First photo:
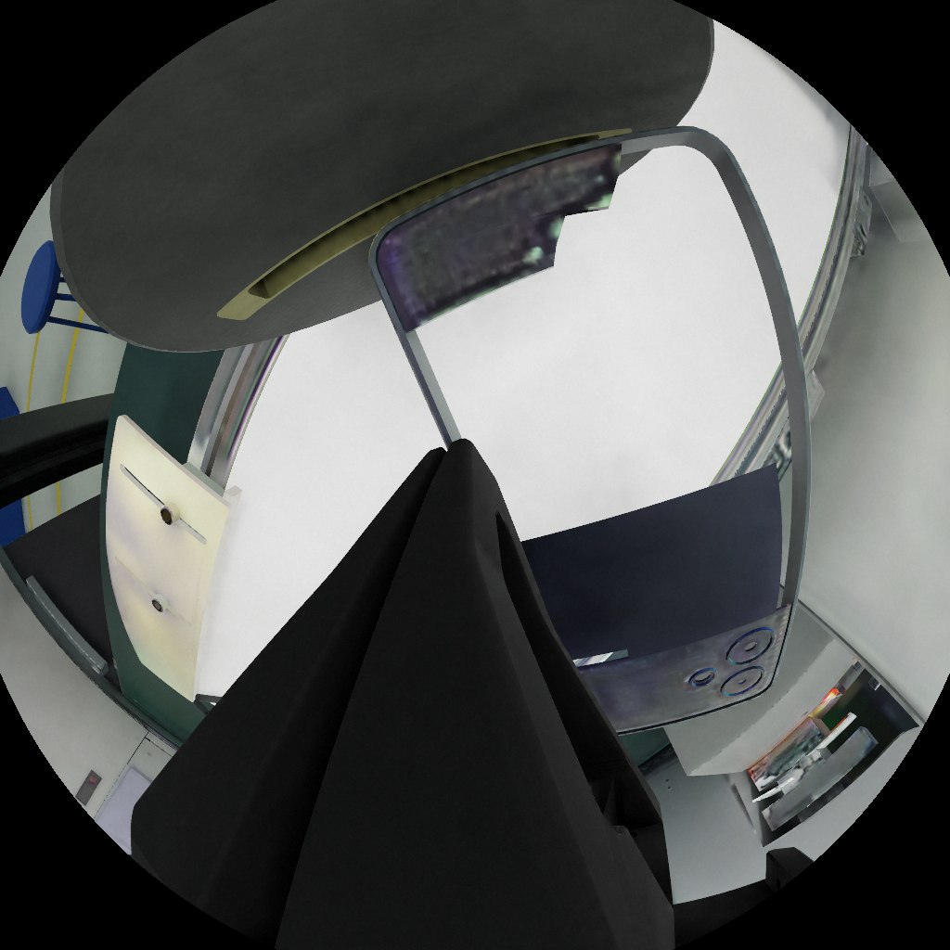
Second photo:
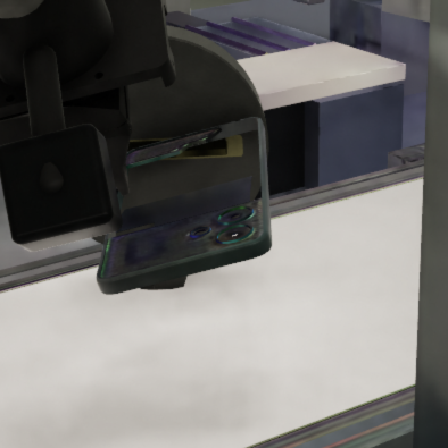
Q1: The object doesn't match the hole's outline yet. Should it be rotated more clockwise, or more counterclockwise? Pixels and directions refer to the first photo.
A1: It should be rotated more clockwise.
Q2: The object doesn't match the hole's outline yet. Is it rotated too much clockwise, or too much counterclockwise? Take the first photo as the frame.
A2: It's rotated too much counterclockwise.
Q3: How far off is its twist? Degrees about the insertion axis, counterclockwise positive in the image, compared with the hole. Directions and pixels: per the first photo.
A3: +14
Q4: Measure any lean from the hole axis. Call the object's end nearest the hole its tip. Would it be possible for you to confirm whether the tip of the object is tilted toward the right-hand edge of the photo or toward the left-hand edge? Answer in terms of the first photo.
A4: It is tilted toward the right-hand edge.
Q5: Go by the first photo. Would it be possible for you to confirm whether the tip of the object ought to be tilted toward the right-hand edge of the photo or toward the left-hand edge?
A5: It ought to be tilted toward the left-hand edge.
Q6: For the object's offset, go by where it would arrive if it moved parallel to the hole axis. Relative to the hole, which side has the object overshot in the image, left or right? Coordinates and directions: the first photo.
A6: Right
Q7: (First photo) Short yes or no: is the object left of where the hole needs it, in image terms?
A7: No
